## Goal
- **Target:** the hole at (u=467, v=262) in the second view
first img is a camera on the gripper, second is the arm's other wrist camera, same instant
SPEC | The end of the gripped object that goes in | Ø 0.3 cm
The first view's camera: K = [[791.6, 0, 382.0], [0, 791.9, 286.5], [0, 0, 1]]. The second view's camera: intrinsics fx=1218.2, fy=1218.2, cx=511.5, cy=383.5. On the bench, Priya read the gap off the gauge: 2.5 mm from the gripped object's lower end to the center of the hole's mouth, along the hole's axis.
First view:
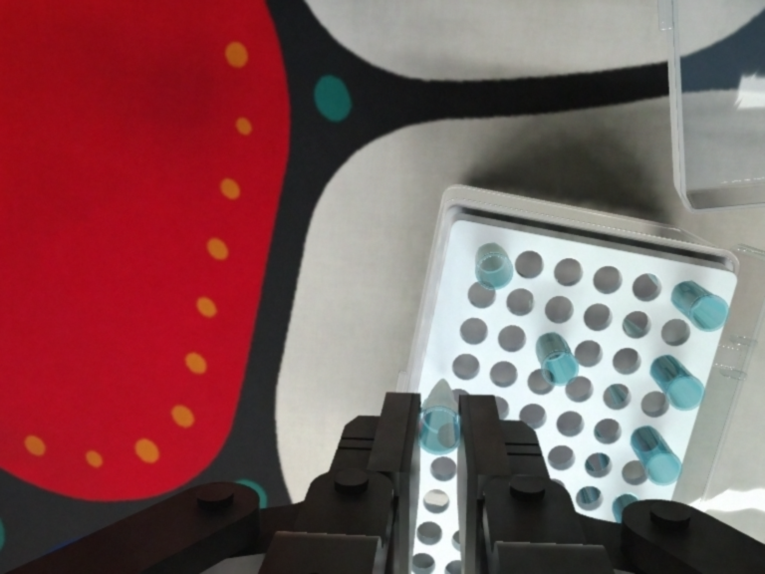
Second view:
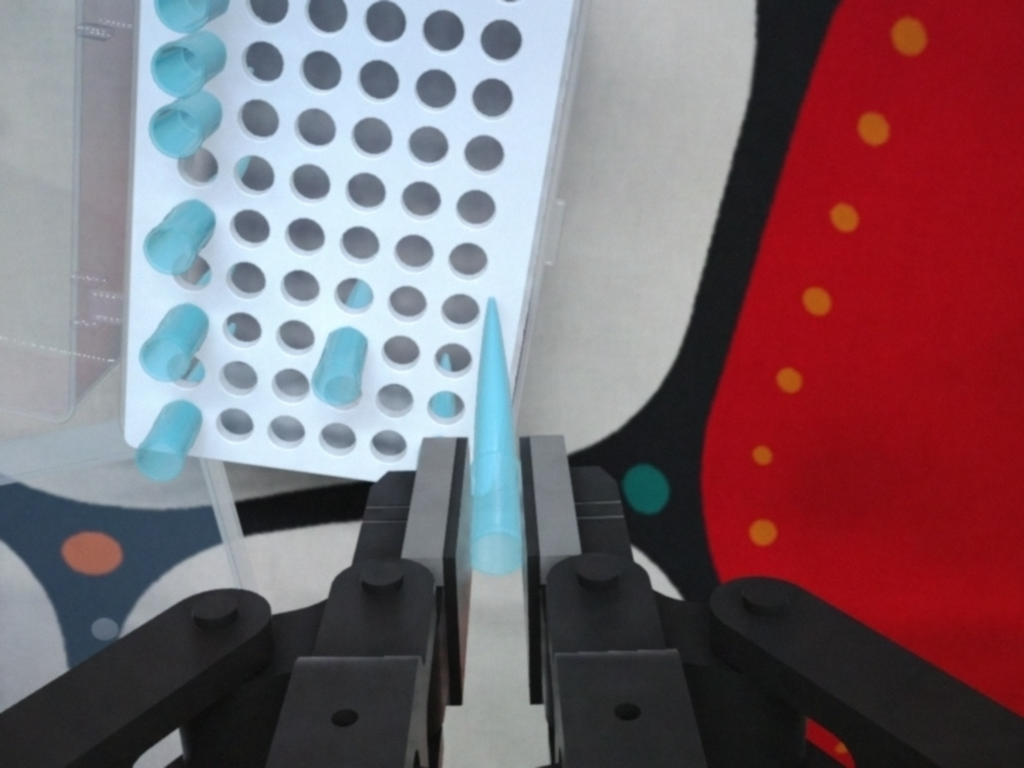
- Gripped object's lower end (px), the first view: x=443, y=381
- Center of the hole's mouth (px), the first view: x=458, y=401
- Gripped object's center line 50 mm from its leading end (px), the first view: x=440, y=411
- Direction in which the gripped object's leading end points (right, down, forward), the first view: [0.09, -0.01, 1.00]
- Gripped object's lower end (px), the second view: x=491, y=299
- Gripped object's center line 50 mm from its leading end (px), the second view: x=494, y=463
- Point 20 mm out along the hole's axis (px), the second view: x=464, y=295
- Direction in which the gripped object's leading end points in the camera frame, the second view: [-0.02, -0.58, 0.81]
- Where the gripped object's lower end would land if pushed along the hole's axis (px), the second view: x=491, y=295
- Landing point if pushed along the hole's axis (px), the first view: x=443, y=377
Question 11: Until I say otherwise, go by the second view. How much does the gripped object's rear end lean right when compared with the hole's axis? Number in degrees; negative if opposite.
2
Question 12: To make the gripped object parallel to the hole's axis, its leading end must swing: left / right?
Right
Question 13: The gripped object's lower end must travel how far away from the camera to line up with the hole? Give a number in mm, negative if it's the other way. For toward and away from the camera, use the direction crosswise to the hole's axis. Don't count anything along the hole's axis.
-6.4
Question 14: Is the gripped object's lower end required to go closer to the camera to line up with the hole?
Yes
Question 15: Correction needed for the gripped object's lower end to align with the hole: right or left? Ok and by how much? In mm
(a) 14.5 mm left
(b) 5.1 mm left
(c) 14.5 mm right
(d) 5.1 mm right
b
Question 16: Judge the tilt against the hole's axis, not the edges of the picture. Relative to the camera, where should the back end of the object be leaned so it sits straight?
Toward the camera
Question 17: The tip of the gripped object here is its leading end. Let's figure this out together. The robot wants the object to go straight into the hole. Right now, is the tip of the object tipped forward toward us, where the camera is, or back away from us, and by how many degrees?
Forward toward us, 13 degrees.
